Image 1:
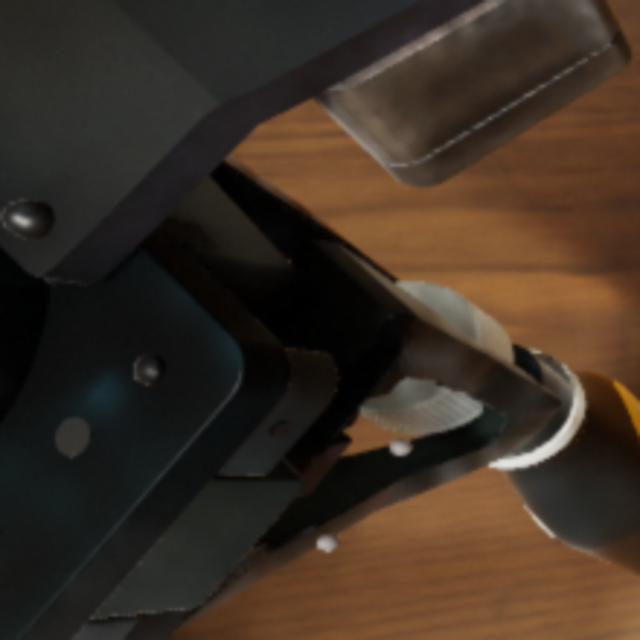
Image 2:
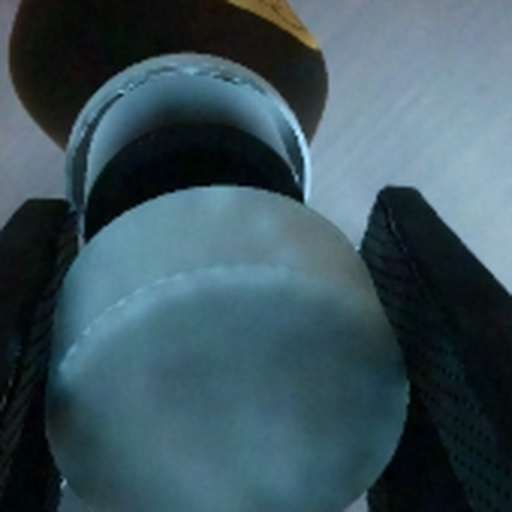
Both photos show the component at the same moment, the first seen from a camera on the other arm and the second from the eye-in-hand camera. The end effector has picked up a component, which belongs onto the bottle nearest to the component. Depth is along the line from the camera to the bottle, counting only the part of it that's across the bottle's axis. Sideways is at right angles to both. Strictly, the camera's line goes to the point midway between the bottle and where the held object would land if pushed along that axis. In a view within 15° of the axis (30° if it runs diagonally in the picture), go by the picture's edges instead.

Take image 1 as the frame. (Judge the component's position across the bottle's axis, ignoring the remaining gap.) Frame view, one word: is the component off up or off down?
down
